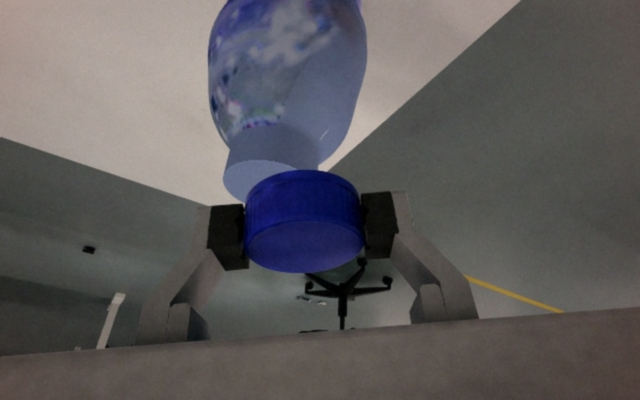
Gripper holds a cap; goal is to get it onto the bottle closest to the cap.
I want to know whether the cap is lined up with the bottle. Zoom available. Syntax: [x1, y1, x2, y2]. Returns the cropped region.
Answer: [130, 20, 420, 310]
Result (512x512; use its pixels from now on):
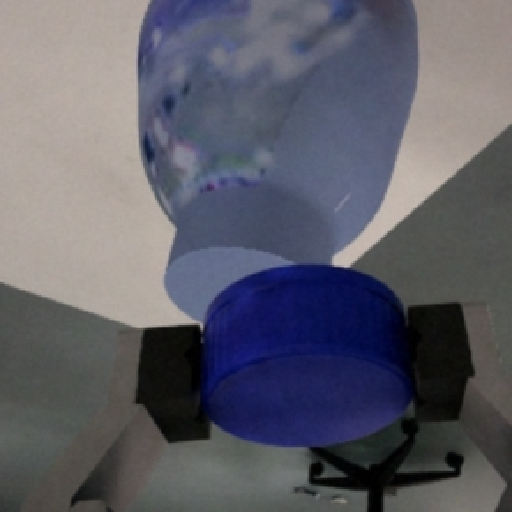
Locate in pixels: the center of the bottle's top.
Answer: [246, 296]
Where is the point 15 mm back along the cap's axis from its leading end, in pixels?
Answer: [309, 392]
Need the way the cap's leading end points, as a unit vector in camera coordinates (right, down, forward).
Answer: [-0.07, -0.82, 0.57]
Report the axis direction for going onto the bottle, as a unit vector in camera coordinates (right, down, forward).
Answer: [0.06, -0.84, 0.54]
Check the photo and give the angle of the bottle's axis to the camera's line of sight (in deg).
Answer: 57 degrees
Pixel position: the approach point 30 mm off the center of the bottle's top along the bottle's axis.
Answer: [226, 427]
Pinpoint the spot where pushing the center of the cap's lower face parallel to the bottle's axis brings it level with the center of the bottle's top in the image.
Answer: [309, 290]
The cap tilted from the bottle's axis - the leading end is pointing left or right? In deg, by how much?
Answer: Left, 7 degrees
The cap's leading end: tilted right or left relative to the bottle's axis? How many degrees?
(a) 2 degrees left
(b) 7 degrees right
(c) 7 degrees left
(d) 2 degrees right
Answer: c
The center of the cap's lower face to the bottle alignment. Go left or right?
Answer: Left
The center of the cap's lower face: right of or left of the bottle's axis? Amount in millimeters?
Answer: Right, 12.8 mm
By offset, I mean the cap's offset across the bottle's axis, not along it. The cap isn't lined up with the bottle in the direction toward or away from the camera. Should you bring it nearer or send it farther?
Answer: Farther
